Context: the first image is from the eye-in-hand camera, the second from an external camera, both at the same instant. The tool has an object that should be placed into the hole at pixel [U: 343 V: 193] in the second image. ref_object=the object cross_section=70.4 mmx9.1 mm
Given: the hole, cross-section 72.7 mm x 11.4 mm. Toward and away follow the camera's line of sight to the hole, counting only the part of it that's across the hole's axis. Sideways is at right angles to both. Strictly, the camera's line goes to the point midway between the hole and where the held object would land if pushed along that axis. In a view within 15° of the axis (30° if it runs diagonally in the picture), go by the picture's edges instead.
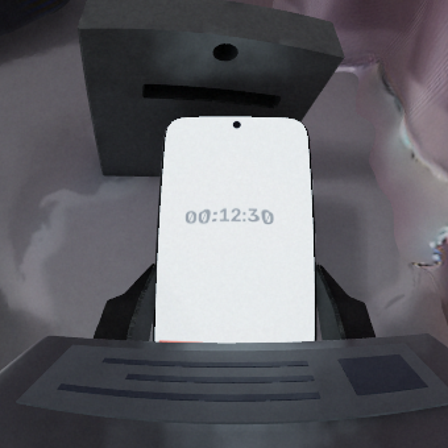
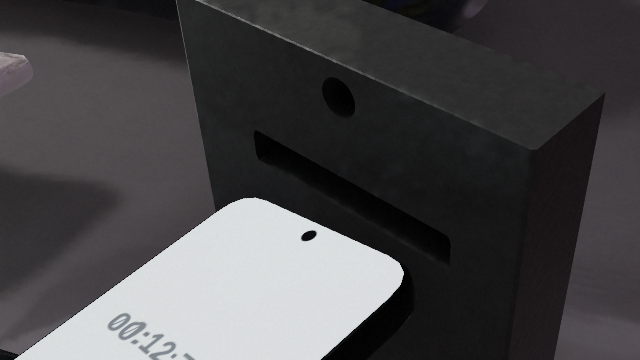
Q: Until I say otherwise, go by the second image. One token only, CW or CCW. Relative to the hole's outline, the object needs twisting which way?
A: CW

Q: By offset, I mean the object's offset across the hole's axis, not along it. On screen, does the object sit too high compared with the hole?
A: No

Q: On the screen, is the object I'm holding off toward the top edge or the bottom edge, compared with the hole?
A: bottom

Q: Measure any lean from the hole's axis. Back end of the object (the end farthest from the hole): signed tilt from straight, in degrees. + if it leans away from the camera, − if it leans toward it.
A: 6°

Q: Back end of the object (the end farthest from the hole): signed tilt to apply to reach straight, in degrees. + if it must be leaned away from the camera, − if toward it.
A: -6°

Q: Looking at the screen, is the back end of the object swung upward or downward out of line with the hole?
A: downward

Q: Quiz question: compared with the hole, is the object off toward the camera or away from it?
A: Toward it
